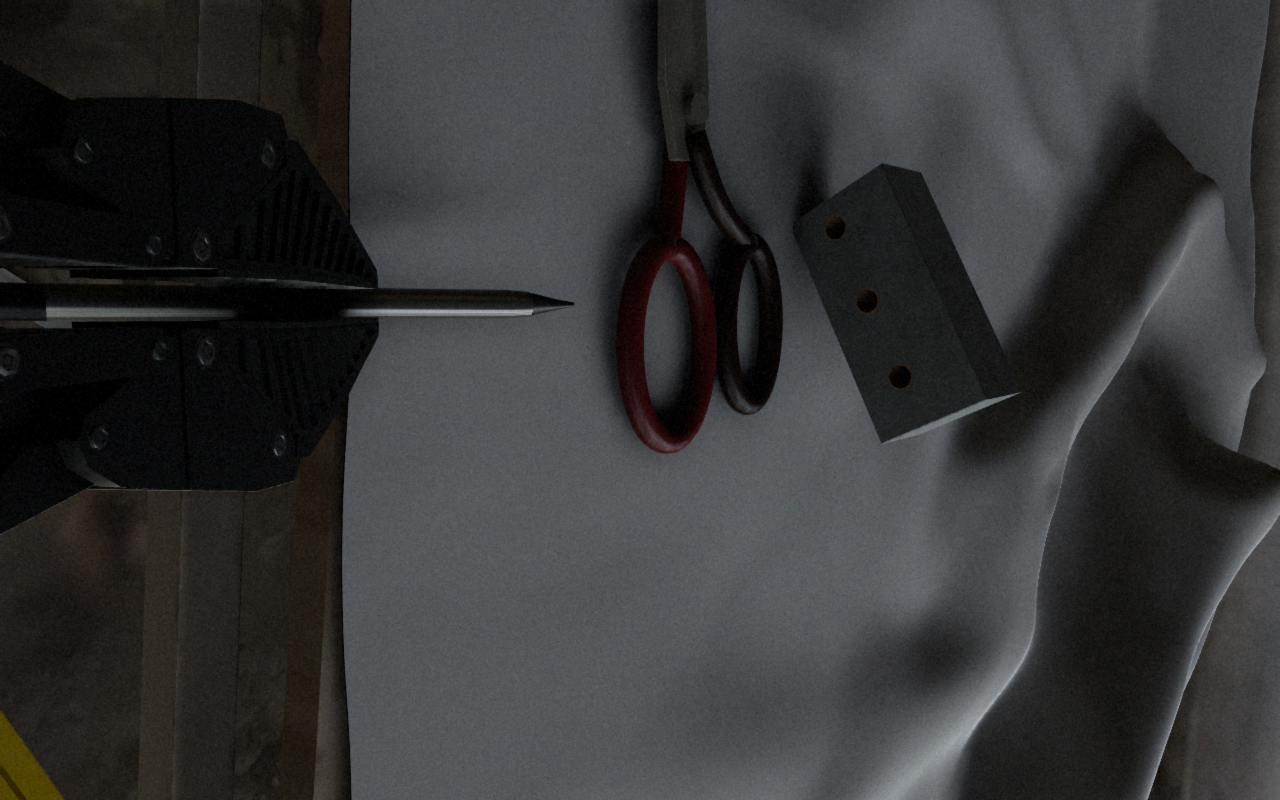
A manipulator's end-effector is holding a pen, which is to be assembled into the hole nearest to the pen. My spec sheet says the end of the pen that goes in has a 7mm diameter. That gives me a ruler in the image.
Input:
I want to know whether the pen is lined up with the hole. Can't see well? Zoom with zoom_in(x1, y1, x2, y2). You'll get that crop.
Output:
zoom_in(390, 0, 1030, 640)
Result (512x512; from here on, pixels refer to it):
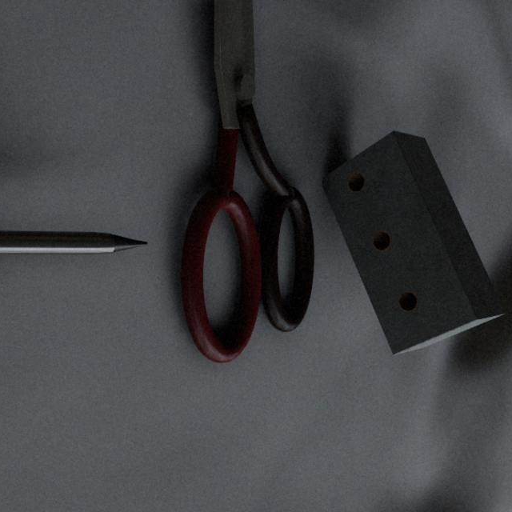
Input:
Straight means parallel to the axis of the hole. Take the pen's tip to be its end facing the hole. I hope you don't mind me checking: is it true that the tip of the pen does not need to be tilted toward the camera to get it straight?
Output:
Yes
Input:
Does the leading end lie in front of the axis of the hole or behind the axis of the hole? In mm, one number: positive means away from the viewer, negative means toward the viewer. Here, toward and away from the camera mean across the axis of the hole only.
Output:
3.4
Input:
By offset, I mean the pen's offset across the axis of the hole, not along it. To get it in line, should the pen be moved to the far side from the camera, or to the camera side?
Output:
To the camera side, 3.4 mm.
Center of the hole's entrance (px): [381, 240]
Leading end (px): [147, 243]
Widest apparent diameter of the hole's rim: 18 px
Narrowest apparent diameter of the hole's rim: 16 px
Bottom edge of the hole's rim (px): [381, 250]
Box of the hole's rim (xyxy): [373, 231, 390, 250]
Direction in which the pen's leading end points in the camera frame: [0.83, -0.06, 0.56]
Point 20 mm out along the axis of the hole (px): [361, 241]
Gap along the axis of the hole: 156.7 mm
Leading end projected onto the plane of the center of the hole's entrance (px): [375, 241]
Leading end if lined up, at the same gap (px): [154, 243]
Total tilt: 13°
